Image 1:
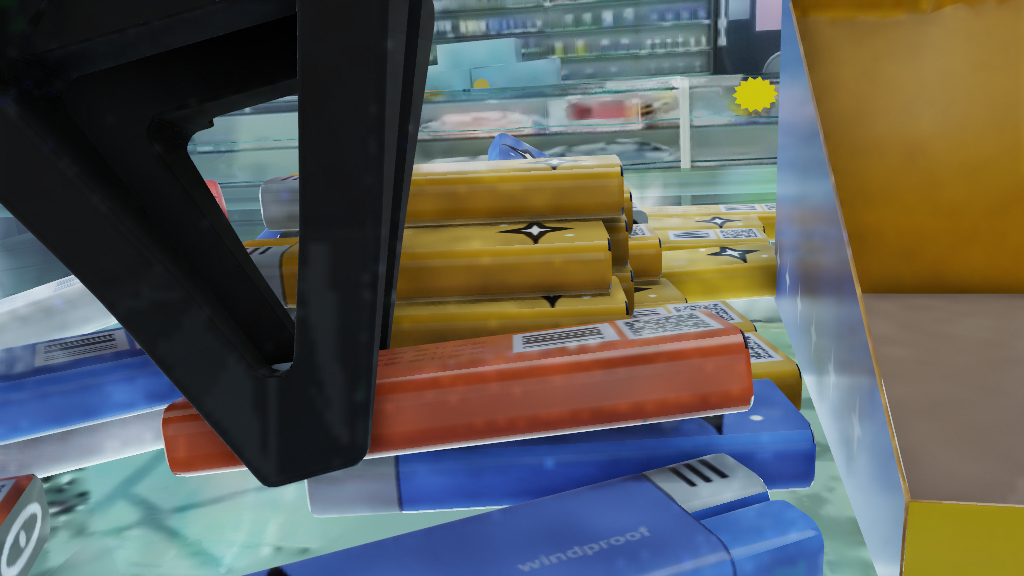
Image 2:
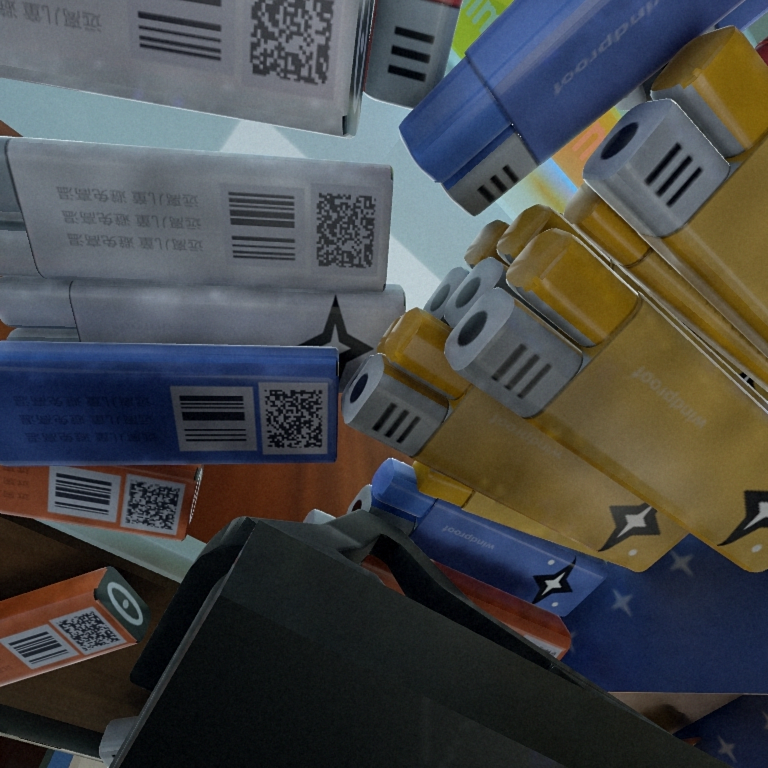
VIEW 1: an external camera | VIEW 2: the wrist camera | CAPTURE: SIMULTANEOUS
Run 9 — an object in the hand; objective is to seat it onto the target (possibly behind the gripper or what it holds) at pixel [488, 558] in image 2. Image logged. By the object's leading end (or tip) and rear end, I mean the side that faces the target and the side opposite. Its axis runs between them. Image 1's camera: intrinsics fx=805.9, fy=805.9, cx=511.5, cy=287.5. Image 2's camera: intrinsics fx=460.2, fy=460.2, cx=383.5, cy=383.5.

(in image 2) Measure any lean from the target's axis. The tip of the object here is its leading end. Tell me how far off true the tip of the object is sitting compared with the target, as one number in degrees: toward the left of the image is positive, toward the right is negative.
4°

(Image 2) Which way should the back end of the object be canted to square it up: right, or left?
It should be canted left.

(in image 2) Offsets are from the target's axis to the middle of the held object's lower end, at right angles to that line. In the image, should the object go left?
No

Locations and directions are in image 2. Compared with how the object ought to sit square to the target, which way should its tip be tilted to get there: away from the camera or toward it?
Toward it

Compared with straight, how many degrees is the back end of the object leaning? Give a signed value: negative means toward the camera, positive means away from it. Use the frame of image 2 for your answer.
-9°
